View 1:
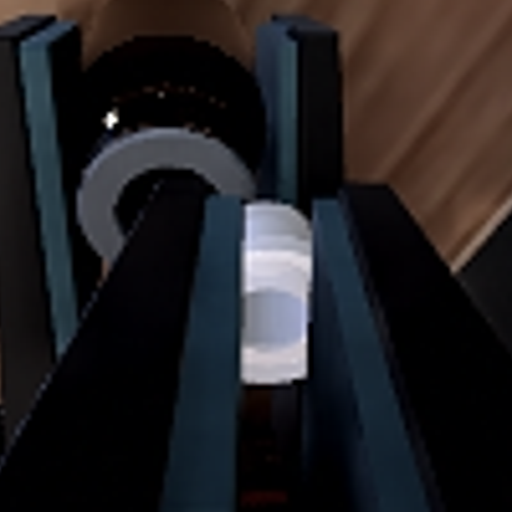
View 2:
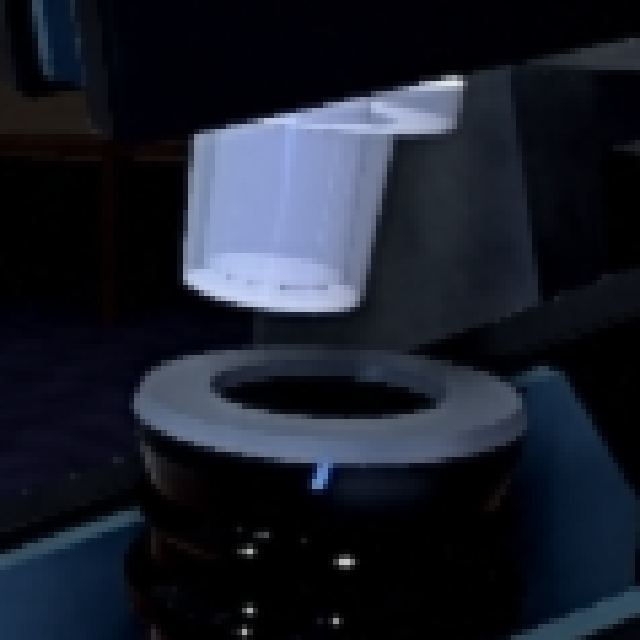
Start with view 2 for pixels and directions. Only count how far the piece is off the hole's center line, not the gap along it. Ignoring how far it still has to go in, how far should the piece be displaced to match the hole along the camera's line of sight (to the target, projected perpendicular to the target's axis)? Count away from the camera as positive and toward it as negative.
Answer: -9.6 mm
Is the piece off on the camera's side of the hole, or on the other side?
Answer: the other side
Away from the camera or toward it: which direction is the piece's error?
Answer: Away from the camera.
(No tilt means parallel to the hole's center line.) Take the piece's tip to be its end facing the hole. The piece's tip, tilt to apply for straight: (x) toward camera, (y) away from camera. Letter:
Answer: x
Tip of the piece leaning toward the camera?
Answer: No
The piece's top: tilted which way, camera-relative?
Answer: Toward the camera.
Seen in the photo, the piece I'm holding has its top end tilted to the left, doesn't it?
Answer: No
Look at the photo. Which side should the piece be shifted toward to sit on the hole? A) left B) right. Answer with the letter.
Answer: B
